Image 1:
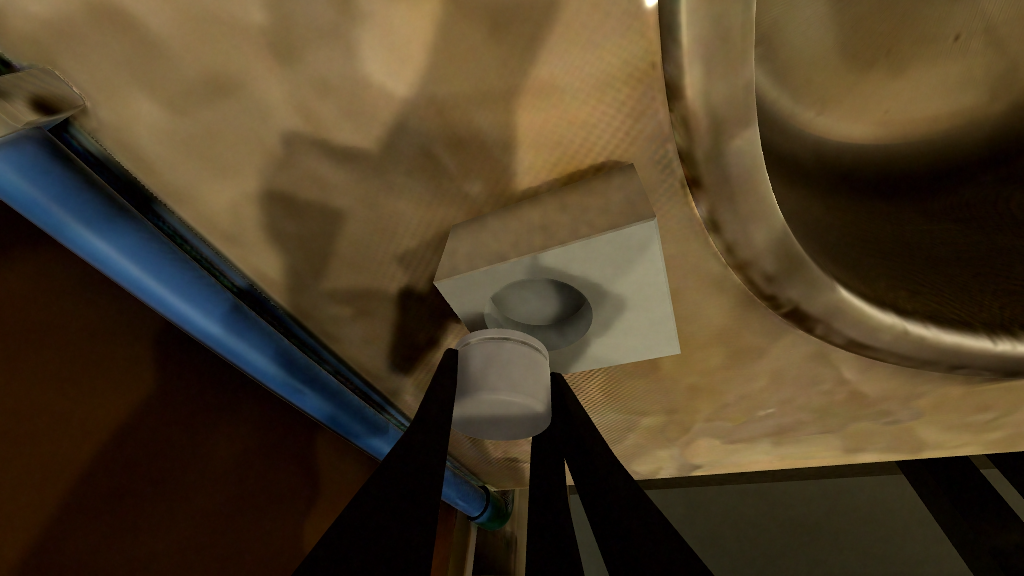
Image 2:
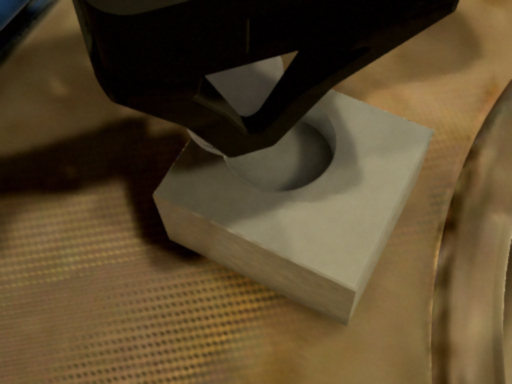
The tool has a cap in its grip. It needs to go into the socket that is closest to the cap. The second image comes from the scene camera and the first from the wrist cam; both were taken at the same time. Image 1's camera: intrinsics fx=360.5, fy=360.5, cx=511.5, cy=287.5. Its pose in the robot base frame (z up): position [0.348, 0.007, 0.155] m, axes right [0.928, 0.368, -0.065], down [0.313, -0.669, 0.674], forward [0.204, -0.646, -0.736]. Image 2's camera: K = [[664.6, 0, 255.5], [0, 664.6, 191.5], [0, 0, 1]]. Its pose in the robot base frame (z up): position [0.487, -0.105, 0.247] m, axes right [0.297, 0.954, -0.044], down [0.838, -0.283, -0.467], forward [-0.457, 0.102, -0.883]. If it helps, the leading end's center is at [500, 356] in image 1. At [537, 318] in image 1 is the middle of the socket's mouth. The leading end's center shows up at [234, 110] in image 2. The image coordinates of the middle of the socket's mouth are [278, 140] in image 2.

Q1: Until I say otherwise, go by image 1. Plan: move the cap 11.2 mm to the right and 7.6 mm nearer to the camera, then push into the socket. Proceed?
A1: Not yet. Tilt the cap's tail end 5 degrees nearer to the camera, pivoting on its leading end. Then make that move, and guide it straight in.

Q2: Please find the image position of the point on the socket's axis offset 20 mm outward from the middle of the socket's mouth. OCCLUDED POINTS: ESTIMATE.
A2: [536, 369]

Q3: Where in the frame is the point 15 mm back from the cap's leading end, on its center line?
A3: [497, 400]

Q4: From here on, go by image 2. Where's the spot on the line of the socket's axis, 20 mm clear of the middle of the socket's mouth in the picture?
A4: [277, 102]

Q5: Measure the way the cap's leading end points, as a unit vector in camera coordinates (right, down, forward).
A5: [0.09, 0.40, 0.91]

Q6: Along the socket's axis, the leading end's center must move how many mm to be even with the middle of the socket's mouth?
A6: 10.6 mm

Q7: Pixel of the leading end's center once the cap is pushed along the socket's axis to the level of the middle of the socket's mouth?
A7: [237, 130]

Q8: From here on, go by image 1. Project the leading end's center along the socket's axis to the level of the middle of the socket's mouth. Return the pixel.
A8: [503, 331]
